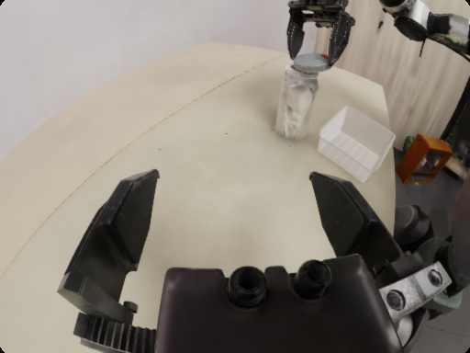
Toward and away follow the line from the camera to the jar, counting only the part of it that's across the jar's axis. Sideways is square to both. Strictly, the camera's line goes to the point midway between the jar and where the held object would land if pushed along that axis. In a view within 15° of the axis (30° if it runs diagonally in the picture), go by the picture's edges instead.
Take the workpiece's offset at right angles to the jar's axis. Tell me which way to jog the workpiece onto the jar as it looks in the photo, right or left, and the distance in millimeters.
Left, 13.2 millimeters

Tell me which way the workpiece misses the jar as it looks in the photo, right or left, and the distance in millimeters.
Right, 13.2 millimeters

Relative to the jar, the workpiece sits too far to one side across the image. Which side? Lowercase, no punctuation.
right

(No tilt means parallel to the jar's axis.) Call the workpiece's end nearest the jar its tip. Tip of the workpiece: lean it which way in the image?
Left

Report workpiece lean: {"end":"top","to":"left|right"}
{"end":"top","to":"left"}

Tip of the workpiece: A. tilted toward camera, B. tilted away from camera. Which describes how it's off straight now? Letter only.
B

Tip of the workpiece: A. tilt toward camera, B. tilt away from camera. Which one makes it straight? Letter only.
A
